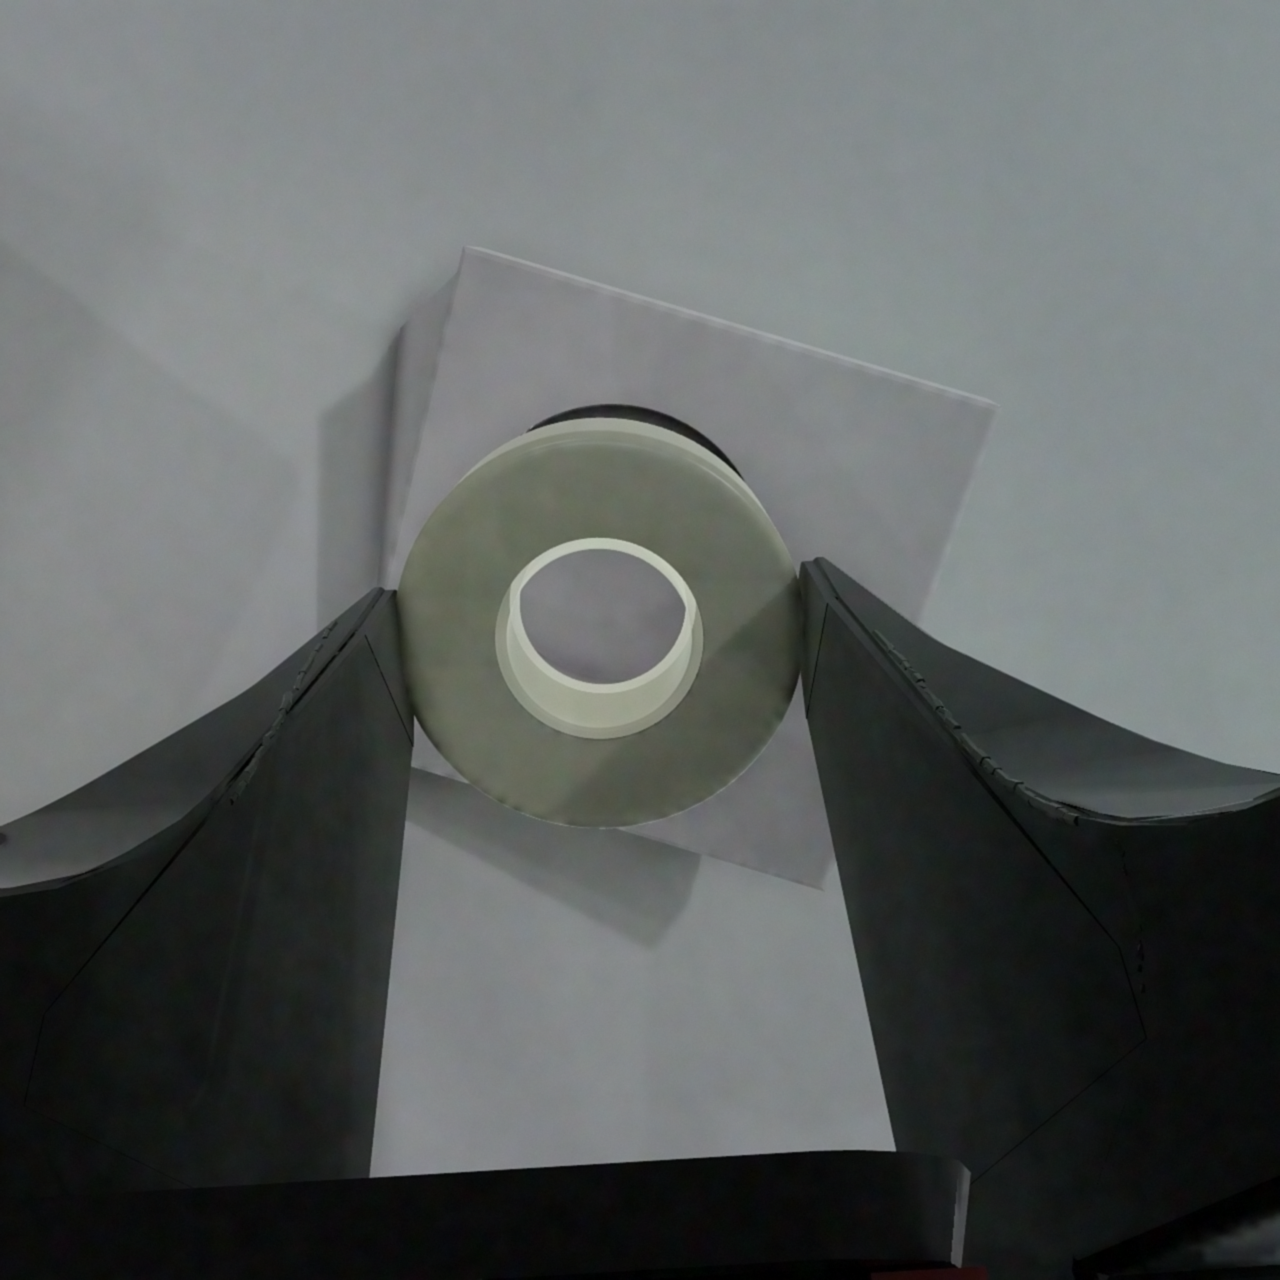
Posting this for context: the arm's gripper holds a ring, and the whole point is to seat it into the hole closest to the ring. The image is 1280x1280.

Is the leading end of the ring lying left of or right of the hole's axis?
right
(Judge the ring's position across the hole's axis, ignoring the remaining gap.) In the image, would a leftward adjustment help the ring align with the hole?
Yes
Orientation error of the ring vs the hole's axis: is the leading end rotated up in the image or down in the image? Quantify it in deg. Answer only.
down, 1 deg
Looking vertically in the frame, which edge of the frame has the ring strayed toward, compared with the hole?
The top edge
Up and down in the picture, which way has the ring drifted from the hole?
Up
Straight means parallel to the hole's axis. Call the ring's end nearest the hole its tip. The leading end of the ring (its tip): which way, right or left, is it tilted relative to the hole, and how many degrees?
Left, 6°
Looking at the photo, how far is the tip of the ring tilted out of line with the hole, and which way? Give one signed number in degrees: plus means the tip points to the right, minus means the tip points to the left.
-6°
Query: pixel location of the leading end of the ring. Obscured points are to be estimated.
(602,603)
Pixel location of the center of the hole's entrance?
(613,556)
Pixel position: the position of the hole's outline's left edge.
(465,553)
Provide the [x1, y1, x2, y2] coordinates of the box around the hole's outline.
[465, 403, 764, 698]
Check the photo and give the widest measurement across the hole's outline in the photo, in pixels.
301 px
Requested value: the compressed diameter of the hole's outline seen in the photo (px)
291 px
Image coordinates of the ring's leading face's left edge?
(417,603)
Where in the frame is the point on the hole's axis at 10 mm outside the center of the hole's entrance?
(606,569)
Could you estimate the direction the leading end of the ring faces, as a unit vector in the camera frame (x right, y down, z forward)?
[0.00, -0.26, 0.97]
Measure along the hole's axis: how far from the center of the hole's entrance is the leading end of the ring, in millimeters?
Hard to tell from nearly end-on: about 46 to 68 mm. A look from the side would help.
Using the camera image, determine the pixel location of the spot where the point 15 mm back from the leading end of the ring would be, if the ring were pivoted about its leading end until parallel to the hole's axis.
(587,635)
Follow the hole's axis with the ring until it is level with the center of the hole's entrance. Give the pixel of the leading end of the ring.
(640,526)
